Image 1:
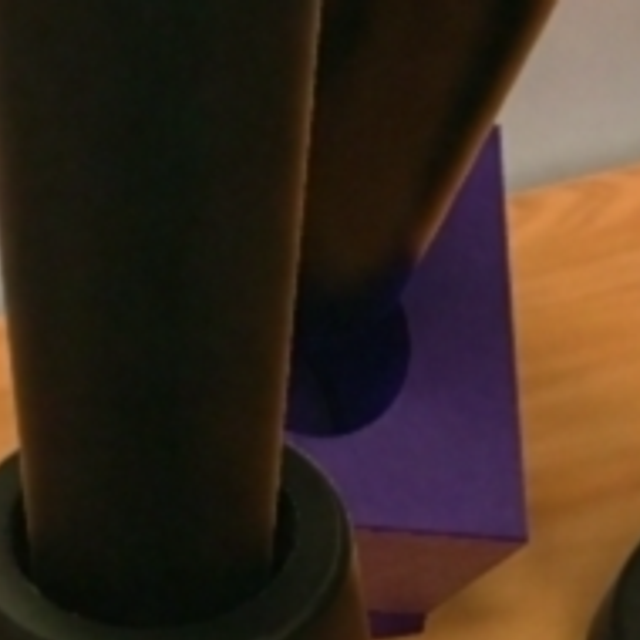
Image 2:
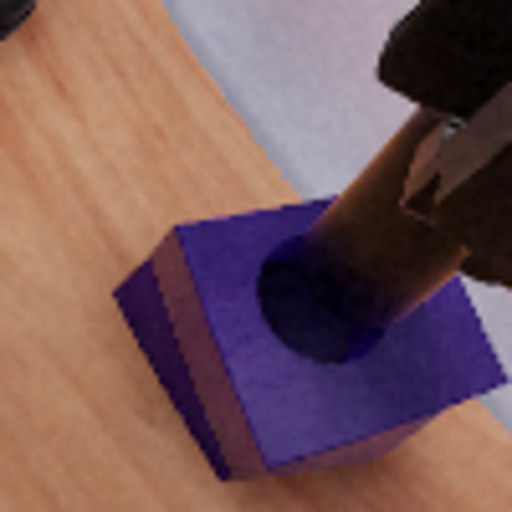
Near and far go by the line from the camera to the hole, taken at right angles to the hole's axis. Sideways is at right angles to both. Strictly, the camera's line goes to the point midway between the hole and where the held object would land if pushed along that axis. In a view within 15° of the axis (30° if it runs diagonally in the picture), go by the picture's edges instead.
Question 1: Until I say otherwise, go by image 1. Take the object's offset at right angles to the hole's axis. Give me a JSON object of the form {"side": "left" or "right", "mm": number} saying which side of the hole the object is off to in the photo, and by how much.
{"side": "left", "mm": 7.8}

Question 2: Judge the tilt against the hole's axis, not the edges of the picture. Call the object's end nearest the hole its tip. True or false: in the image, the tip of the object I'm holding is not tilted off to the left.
True

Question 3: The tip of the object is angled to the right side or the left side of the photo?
It is angled to the right side.

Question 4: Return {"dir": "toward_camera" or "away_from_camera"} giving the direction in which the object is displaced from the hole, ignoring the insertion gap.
{"dir": "away_from_camera"}
